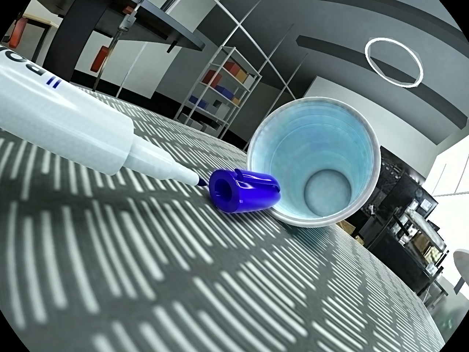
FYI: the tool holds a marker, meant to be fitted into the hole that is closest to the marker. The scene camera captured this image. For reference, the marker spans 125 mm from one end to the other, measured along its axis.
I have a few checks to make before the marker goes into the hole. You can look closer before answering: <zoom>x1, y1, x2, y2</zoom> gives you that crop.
<zoom>140, 130, 270, 260</zoom>
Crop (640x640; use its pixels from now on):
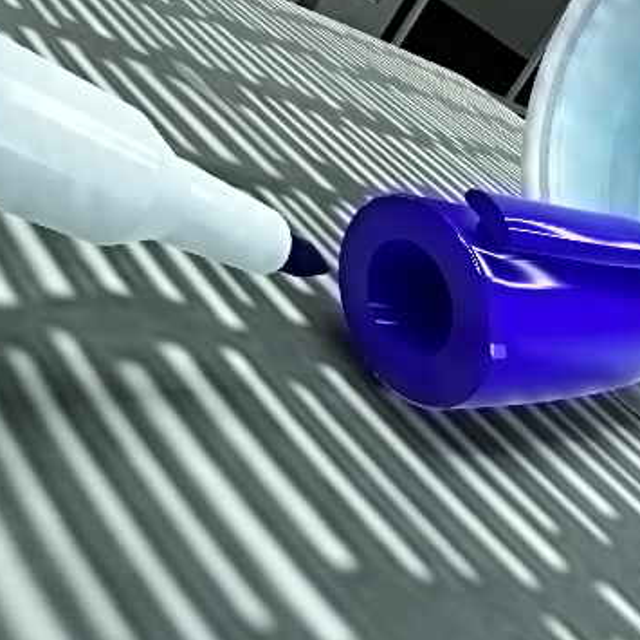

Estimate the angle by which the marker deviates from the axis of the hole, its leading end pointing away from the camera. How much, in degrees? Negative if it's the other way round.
+8

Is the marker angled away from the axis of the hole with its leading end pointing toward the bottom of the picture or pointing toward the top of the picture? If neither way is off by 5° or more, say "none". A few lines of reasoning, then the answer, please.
Leading end at (327, 268)
20 mm back along its center line: (138, 186)
If it were straight, that would be at (103, 243)
The difference has a component of 59.1 px toward the top of the picture
At about 15.79 px/mm, that's 59.1 / 15.79 = 3.7 mm
Its tail end leans asin(3.7 / 20) = 11° that way, so its leading end points toward the bottom of the picture
Answer: down

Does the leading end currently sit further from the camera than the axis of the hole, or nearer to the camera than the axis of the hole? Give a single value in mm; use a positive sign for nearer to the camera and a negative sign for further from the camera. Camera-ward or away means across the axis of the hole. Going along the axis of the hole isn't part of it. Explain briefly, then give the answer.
Leading end at (327, 268), hole at (409, 298)
Gap along the axis ≈ 13.2 mm
Pushed straight in, it lands at (435, 280)
Its miss has a component of 24.7 px nearer to the camera
Scale that way ≈ 8.32 px/mm
Offset = 24.7 / 8.32 = 3.0 mm
Answer: +3.0
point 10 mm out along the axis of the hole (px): (329, 291)
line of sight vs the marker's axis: 41°
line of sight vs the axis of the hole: 42°
